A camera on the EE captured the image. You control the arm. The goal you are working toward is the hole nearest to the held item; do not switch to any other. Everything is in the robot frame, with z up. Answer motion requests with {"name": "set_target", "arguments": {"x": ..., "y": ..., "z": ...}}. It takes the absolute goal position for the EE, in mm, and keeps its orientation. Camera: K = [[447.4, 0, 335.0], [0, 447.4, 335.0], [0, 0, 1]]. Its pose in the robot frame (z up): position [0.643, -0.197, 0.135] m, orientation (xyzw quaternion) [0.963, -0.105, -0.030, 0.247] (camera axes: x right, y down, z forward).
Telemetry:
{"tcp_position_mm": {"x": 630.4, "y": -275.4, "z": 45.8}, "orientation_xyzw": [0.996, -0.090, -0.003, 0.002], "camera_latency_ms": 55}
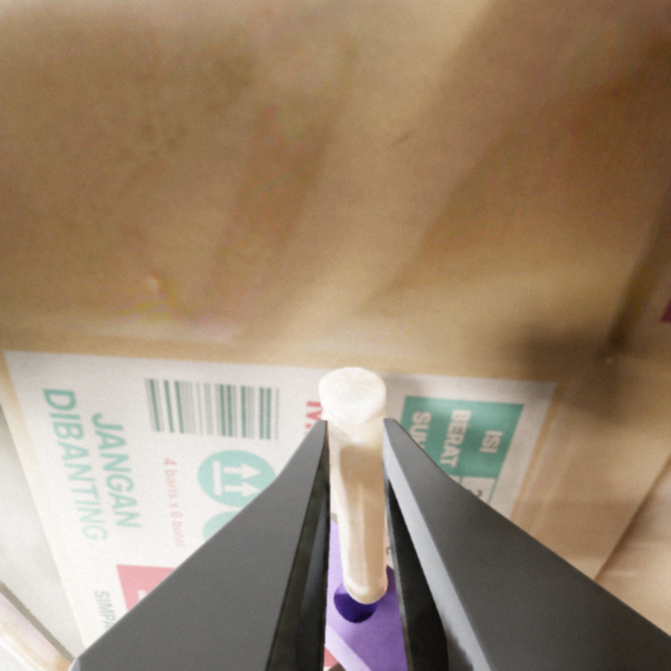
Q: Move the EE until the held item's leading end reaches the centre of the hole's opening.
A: {"name": "set_target", "arguments": {"x": 626.8, "y": -276.9, "z": 49.9}}
